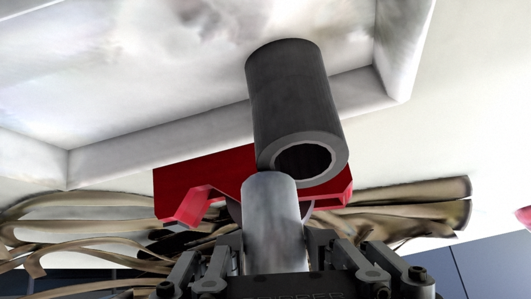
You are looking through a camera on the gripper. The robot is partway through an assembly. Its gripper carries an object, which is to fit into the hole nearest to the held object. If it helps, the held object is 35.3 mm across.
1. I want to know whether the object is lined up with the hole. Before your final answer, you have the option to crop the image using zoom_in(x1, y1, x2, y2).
zoom_in(170, 89, 380, 299)
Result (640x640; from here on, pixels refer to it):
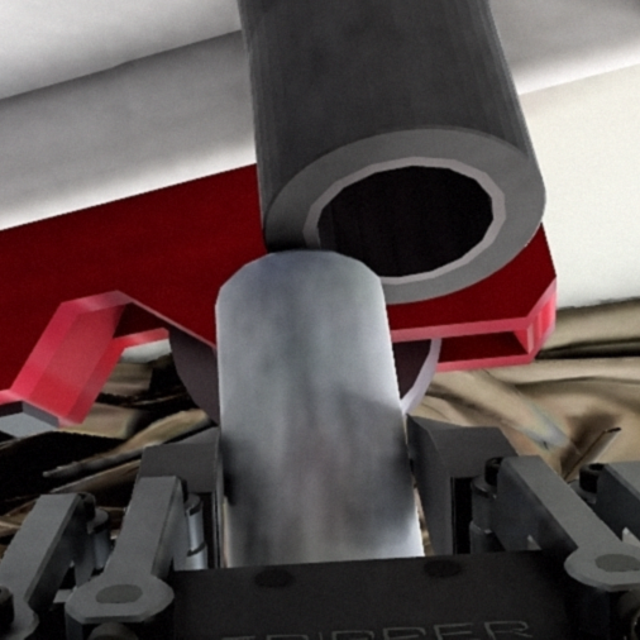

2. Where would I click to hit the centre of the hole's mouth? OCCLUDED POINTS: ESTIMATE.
(404, 224)

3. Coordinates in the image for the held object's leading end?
(298, 291)

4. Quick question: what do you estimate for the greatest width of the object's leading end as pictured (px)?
161

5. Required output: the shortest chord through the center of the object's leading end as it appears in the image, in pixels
88

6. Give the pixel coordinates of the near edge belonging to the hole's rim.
(399, 166)

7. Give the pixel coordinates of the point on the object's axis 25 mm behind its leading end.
(309, 395)

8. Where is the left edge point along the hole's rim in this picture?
(315, 237)

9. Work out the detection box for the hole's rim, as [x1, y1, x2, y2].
[314, 165, 493, 277]

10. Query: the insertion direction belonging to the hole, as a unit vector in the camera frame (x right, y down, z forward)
[-0.08, -0.76, 0.64]

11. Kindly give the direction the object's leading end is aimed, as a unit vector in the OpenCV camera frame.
[-0.08, -0.78, 0.62]

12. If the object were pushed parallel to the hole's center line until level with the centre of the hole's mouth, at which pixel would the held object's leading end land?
(297, 282)

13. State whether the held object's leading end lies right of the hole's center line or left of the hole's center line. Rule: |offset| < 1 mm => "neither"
left

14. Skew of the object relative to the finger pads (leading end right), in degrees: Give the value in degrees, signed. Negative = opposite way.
-1

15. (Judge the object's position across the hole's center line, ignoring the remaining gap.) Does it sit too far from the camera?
Yes.

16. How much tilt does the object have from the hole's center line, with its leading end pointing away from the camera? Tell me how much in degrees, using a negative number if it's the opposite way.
-1
